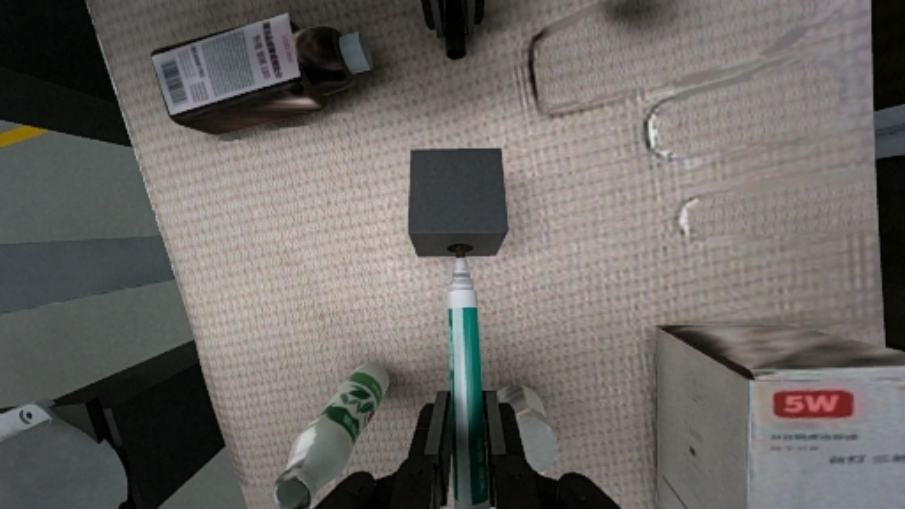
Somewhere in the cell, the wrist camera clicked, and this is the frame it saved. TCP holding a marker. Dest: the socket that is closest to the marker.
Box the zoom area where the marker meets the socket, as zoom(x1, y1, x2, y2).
zoom(380, 160, 560, 340)
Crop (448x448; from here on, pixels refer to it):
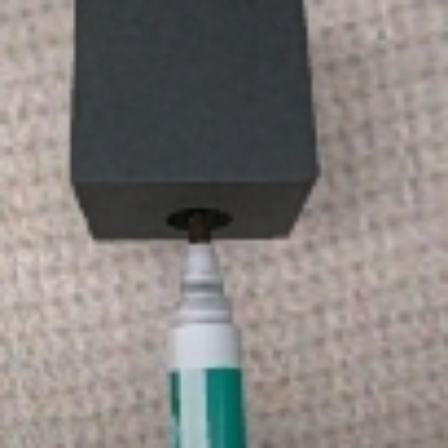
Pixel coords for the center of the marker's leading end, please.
[198, 212]
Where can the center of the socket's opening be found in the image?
[198, 220]
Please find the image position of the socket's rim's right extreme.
[232, 219]
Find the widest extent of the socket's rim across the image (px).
67 px
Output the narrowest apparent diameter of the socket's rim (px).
23 px
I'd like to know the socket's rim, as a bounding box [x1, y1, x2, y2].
[165, 208, 232, 231]
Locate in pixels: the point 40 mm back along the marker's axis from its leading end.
[206, 392]
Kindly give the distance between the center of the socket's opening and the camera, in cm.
16.5 cm
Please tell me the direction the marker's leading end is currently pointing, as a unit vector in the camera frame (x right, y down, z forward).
[-0.04, -0.96, 0.29]
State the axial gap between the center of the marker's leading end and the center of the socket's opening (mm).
1.8 mm
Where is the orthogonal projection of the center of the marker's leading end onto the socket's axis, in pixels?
[199, 227]
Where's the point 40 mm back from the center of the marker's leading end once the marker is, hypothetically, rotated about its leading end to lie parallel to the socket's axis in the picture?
[203, 391]
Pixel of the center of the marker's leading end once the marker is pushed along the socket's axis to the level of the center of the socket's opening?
[198, 204]
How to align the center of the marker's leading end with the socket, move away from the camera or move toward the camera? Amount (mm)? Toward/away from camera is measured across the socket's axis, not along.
Hard to tell from this view: probably between 9.0 mm away and 23.0 mm away. A closer look or another angle would help.
